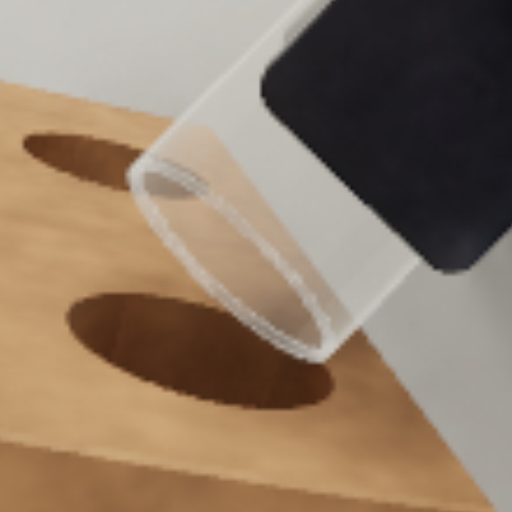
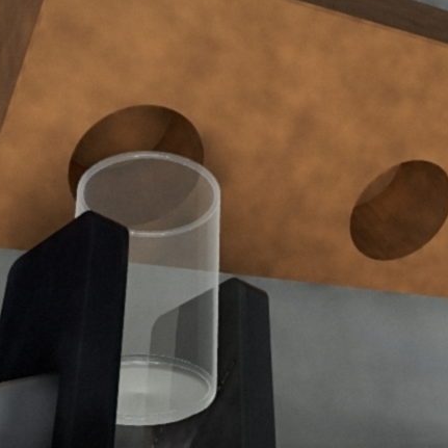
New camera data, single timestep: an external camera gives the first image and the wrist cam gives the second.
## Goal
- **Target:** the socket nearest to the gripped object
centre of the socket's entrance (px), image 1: (200, 347)
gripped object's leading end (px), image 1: (230, 262)
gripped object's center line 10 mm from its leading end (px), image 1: (308, 181)
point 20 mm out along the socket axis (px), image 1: (261, 135)
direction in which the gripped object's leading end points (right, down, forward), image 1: [-0.67, 0.71, 0.21]
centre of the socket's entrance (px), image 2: (137, 167)
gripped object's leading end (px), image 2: (149, 194)
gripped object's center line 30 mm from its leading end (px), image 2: (140, 367)
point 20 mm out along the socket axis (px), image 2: (168, 231)
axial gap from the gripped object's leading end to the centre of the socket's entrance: 8.4 mm
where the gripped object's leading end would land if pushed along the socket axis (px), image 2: (137, 169)
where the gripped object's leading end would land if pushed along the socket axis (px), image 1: (205, 348)
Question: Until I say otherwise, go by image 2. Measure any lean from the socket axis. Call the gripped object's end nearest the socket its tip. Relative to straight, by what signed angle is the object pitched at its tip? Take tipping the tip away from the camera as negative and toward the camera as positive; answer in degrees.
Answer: +16°
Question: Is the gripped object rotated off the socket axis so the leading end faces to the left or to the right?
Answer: right
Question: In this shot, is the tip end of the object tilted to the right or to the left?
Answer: It's tilted to the right.
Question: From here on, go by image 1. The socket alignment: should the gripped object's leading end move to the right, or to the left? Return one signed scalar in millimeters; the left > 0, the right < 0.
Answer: 0.4
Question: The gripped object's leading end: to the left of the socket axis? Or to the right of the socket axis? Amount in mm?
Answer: right, 0.4 mm
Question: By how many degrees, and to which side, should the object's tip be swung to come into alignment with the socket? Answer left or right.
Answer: 28 degrees, right
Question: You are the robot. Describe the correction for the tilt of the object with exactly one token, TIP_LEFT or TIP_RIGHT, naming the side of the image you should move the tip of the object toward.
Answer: TIP_RIGHT
